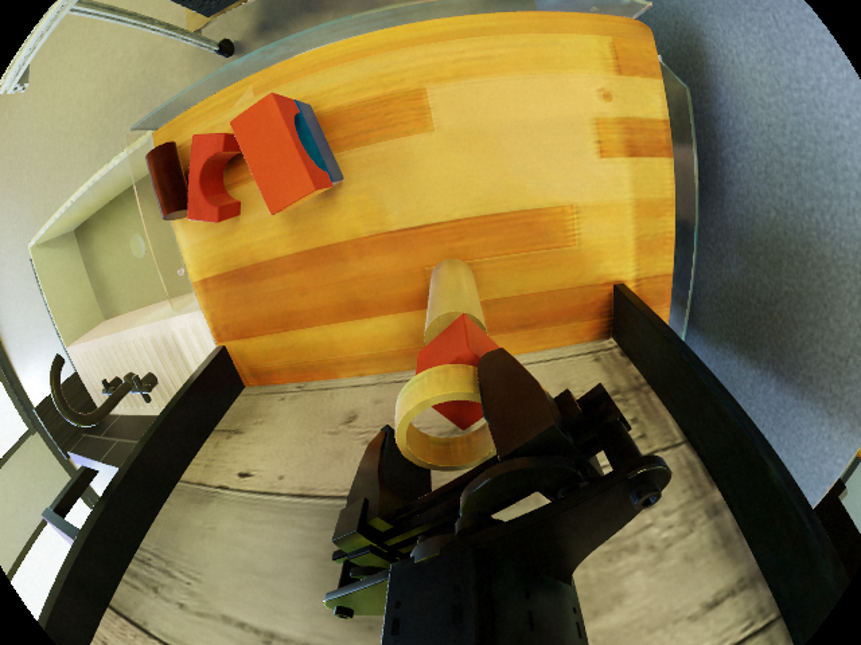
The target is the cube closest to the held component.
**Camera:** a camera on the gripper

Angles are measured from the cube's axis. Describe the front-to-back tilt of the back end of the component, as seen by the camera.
Leaning away from the camera

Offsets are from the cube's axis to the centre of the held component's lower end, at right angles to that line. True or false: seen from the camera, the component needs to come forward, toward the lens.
True

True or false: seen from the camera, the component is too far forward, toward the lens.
False

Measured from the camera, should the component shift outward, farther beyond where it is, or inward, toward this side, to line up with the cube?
Inward

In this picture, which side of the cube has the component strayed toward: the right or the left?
It has strayed toward the left.

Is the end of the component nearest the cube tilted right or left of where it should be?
left

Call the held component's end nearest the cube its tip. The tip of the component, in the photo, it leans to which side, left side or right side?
left
